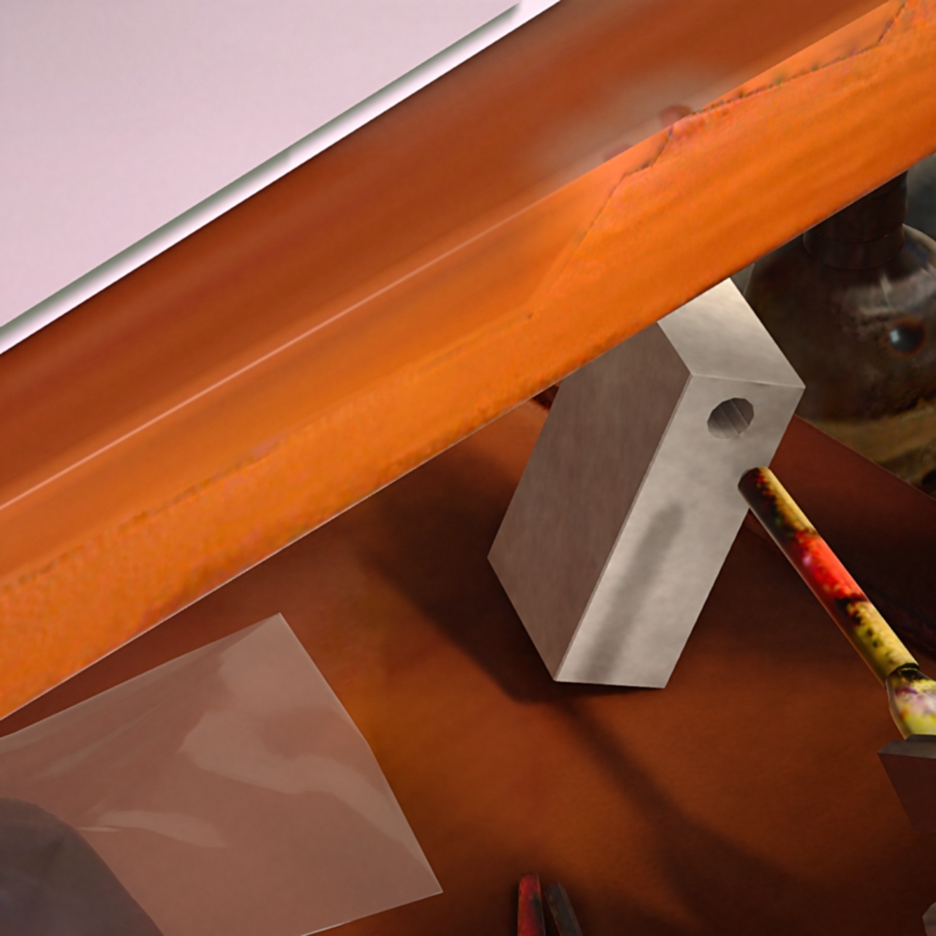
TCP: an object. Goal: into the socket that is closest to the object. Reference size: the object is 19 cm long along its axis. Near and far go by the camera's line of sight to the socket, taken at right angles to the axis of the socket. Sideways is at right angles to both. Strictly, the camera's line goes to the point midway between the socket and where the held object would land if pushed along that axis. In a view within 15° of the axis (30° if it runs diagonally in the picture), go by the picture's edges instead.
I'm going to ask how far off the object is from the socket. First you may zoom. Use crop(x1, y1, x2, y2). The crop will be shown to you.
crop(610, 360, 890, 640)
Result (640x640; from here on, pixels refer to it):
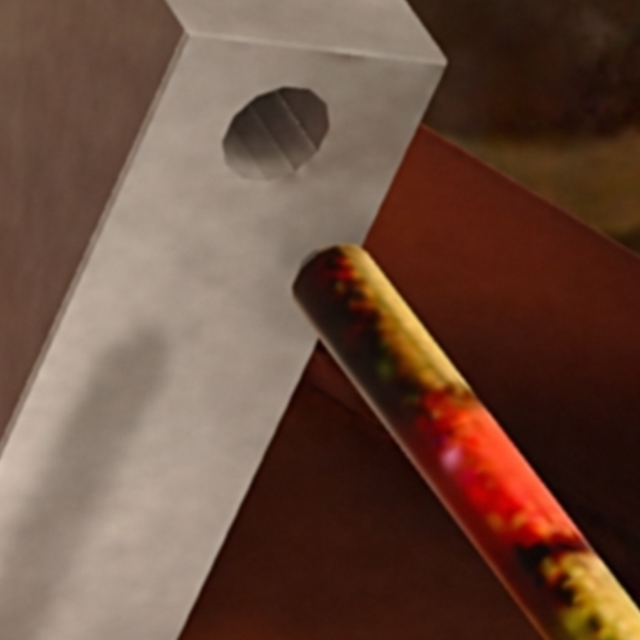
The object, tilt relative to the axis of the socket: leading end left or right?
left
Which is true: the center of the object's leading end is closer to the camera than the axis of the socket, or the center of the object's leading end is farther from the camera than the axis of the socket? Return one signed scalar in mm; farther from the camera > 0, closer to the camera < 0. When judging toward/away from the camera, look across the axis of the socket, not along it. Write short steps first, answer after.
Leading end at [321, 266], socket at [275, 134]
Gap along the axis ≈ 13.8 mm
Pushed straight in, it lands at [256, 167]
Its miss has a component of 17.0 px farther from the camera
Scale that way ≈ 8.79 px/mm
Offset = 17.0 / 8.79 = 1.9 mm
Final answer: 1.9
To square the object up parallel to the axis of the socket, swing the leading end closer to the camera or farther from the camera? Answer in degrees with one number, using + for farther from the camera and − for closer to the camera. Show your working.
If it were straight, the object would be seen about 45° from end-on
It's seen about 53° from end-on
Its tail end leans 53 - 45 = 8° farther from the camera, so its leading end points closer to the camera
Final answer: 8
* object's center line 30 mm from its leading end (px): [506, 510]
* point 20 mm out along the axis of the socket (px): [371, 278]
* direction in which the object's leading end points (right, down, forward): [-0.43, -0.64, 0.64]
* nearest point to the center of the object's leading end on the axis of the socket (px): [341, 232]
